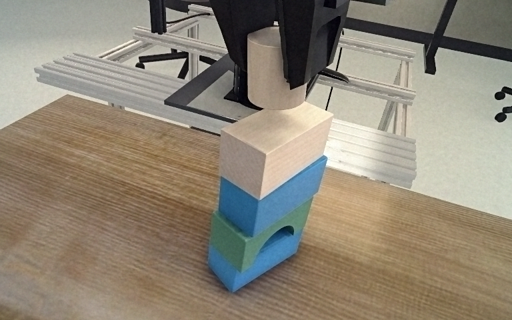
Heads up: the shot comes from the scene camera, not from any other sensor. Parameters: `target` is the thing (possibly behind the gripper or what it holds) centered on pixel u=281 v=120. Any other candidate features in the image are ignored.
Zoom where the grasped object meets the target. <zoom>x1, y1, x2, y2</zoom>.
<zoom>170, 0, 430, 260</zoom>
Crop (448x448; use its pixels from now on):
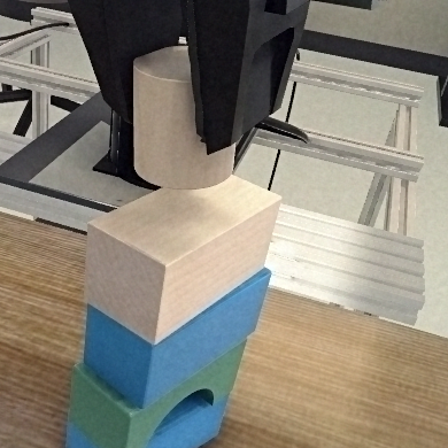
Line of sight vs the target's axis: 61 deg
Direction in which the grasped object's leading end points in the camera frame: [-0.01, 0.81, 0.59]
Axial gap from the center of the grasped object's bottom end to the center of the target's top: 15 mm

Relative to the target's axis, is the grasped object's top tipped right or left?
Left
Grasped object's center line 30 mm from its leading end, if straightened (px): (199, 62)
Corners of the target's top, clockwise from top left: (86, 220), (211, 163), (283, 196), (165, 266)
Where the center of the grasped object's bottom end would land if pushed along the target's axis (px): (176, 210)

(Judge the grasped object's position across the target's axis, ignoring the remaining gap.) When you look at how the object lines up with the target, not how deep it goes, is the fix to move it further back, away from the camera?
Yes
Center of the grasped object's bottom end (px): (183, 166)
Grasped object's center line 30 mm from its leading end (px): (188, 62)
